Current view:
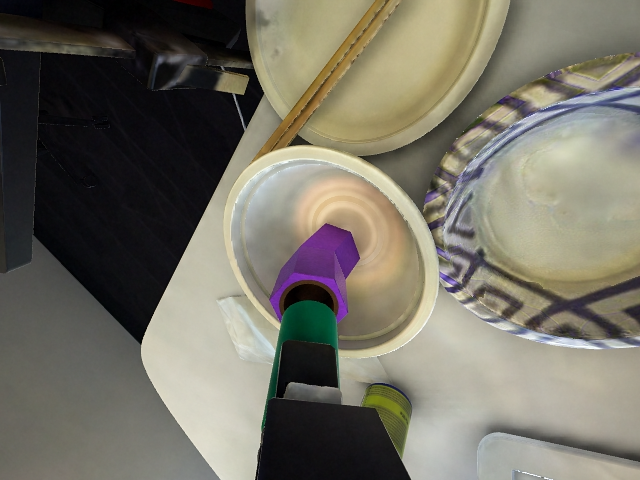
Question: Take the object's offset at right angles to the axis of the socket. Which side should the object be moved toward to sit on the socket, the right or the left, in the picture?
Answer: left
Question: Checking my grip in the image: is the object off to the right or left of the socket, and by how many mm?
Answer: Right, 1 mm
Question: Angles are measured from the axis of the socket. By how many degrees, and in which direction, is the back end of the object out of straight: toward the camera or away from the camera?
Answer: 6.4°, away from the camera
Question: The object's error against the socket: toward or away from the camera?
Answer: Toward
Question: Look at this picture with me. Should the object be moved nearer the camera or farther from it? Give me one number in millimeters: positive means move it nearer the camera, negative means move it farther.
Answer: -3 mm
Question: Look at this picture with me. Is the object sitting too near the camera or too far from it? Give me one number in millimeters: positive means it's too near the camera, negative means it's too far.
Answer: +3 mm
